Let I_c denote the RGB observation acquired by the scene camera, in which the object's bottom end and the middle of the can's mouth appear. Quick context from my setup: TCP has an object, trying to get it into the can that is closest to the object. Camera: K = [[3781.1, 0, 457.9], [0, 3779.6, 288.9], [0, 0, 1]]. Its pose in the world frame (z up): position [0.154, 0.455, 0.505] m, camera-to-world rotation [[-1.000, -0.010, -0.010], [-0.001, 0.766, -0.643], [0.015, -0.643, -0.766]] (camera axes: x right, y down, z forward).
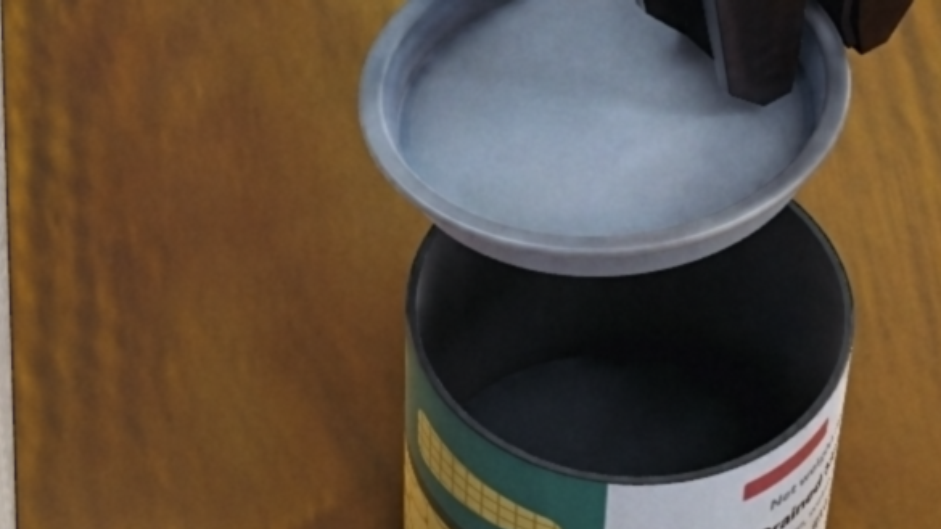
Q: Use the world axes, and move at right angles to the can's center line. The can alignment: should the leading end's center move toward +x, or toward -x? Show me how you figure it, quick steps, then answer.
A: Move to the right ≈ 5.2 mm, along [-1.00, 0.08, 0.00]
Move away from the viewer ≈ -1.6 mm, along [-0.08, -1.00, 0.00]
x: 5.2 × -1.0 + -1.6 × -0.08 = -5.1 mm
=> -x

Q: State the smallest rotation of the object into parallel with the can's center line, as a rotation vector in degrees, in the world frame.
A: [-6, -5, 0]

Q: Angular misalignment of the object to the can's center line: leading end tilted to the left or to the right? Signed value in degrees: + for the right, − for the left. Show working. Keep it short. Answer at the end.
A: Leading end at [606, 128]
10 mm back along its center line: [602, 73]
If it were straight, that would be at [609, 78]
The difference has a component of 7.0 px to the left
At about 7.38 px/mm, that's 7.0 / 7.38 = 0.9 mm
Its top leans asin(0.9 / 10) = 5° that way, so its leading end points to the right
=> 5

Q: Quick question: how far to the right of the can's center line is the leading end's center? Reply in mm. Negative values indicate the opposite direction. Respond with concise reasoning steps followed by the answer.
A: Leading end at [606, 128], can at [630, 305]
Gap along the axis ≈ 35.7 mm
Pushed straight in, it lands at [595, 294]
Its miss has a component of 35.8 px to the left
Scale that way ≈ 6.92 px/mm
Offset = 35.8 / 6.92 = 5.2 mm
=> -5.2

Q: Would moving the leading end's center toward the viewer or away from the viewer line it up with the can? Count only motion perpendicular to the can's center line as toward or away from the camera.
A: toward

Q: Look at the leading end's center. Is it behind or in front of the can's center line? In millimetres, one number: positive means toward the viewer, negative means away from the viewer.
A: -1.6

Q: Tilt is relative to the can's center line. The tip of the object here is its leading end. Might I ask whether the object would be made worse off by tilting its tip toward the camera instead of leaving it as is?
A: Yes

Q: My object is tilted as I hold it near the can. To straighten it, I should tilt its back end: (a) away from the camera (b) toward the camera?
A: b

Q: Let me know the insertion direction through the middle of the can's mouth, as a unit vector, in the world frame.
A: [0.00, 0.00, -1.00]
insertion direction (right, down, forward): [-0.01, 0.64, 0.77]
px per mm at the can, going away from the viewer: 5.3
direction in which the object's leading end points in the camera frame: [0.07, 0.71, 0.70]
